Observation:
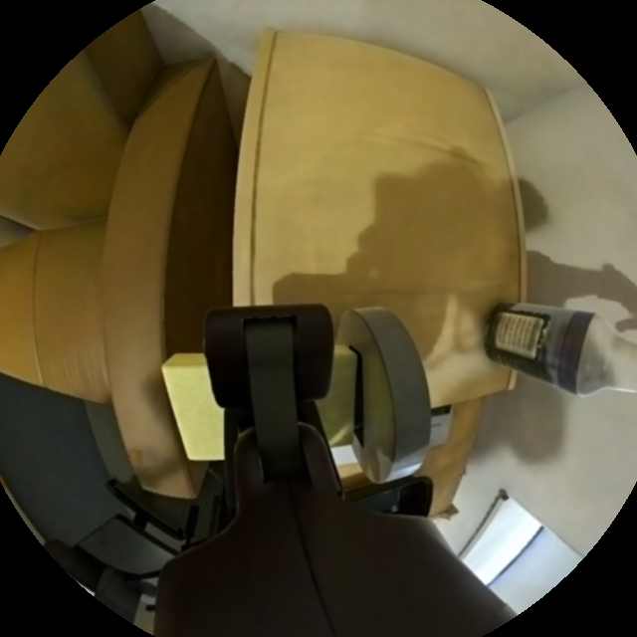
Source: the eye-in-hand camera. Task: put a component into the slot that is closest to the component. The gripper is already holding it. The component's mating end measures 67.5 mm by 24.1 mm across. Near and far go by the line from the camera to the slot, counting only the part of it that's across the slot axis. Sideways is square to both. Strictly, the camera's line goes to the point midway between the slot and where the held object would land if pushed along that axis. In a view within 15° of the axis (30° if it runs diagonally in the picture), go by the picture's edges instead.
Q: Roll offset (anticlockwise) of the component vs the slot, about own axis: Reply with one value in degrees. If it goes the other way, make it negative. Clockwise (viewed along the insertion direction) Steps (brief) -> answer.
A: Across its leading end, its midline runs from (348, 435) to (352, 349)
Matched to the slot, that would run from (349, 436) to (351, 348)
So it's rolled about 1° clockwise
So: -1
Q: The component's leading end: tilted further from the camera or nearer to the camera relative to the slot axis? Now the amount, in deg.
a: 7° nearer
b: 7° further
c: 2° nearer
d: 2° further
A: b
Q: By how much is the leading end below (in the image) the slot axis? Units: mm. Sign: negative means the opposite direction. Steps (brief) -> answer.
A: Leading end at (350, 396), slot at (356, 398)
Gap along the axis ≈ 4.8 mm
Pushed straight in, it lands at (357, 394)
Its miss has a component of 3.1 px toward the top of the picture
Scale that way ≈ 1.45 px/mm
Offset = 3.1 / 1.45 = 2.1 mm
So: -2.1
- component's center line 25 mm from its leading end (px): (314, 401)
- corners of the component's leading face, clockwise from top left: (345, 344), (359, 354), (354, 444), (343, 427)
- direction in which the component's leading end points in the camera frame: [0.97, -0.05, 0.25]
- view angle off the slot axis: 75°
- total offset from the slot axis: 3.5 mm
